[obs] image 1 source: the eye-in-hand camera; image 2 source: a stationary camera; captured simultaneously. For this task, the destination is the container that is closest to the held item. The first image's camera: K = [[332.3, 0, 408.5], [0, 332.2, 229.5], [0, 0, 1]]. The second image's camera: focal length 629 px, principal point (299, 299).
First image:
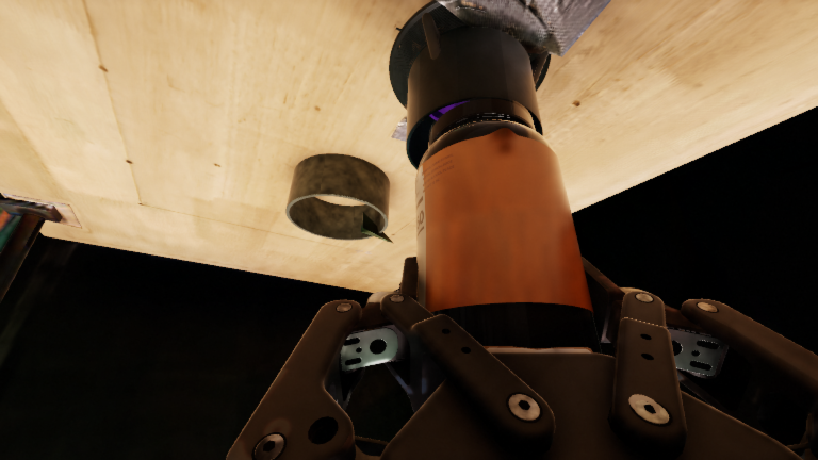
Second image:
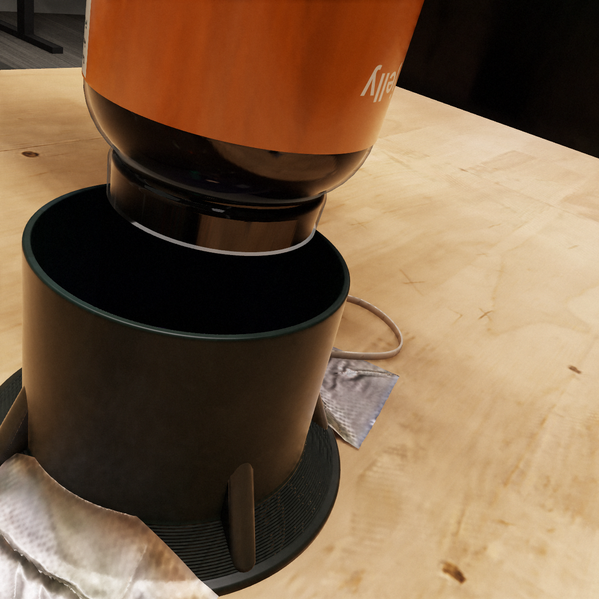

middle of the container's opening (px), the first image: (472, 149)
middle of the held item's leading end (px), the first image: (479, 136)
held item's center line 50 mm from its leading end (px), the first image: (488, 217)
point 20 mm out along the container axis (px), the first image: (474, 177)
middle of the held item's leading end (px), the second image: (215, 204)
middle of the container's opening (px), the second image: (196, 244)
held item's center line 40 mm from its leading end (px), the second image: (243, 50)
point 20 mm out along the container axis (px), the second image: (207, 169)
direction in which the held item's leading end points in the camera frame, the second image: [-0.23, 0.84, 0.50]
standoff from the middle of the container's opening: 5 mm
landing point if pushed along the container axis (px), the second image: (212, 219)
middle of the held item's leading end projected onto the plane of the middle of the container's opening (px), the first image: (478, 130)
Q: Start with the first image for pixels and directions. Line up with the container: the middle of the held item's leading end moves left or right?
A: left
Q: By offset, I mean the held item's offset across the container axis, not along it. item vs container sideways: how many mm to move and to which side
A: 4 mm, left
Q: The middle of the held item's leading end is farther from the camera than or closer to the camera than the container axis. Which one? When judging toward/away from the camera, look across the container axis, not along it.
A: closer
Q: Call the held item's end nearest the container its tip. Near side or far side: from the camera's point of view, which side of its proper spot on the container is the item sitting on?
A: Near side
